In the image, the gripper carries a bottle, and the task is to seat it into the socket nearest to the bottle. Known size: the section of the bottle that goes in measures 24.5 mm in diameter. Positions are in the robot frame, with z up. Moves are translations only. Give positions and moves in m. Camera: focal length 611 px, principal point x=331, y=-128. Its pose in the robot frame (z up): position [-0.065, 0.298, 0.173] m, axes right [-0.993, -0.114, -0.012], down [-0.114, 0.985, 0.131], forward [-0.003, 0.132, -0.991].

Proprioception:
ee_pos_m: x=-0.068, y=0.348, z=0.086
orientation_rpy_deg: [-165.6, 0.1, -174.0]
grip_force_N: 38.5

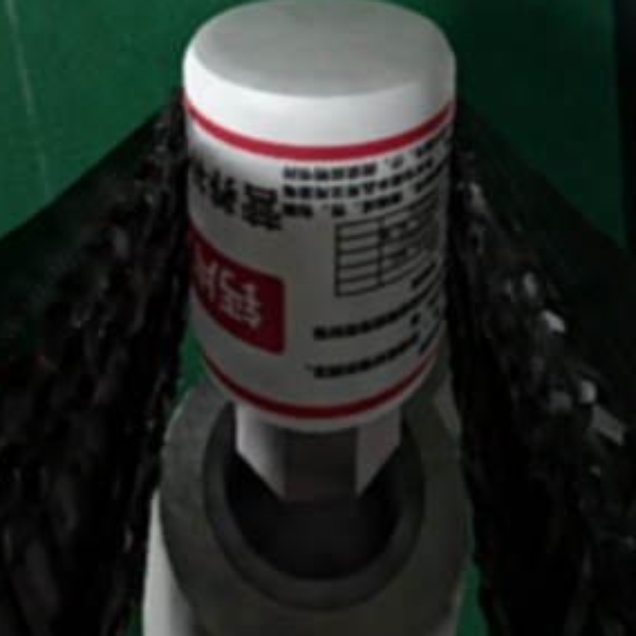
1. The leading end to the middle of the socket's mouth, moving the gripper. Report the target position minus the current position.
x=0.000, y=0.003, z=0.004
